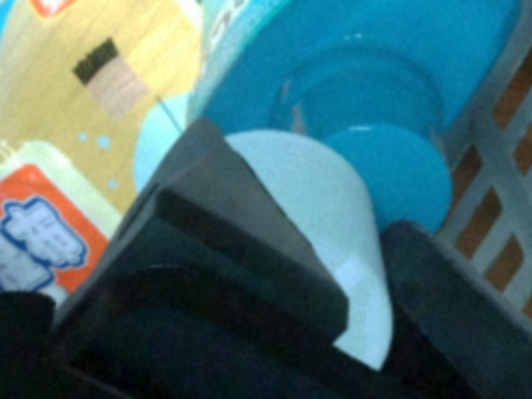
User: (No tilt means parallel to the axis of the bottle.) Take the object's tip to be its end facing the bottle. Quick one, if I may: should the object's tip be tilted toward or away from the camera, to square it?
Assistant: Away

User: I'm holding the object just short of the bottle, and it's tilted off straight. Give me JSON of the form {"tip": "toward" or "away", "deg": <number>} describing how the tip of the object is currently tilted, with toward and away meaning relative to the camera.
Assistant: {"tip": "toward", "deg": 4}

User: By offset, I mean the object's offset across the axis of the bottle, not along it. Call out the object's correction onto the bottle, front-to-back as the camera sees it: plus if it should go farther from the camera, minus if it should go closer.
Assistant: +4.9 mm

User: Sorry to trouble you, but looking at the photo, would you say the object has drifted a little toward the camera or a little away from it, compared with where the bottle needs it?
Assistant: toward

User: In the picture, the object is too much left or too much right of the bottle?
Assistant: Too much left

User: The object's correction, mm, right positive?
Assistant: 17.0 mm

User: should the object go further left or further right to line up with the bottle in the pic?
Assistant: further right
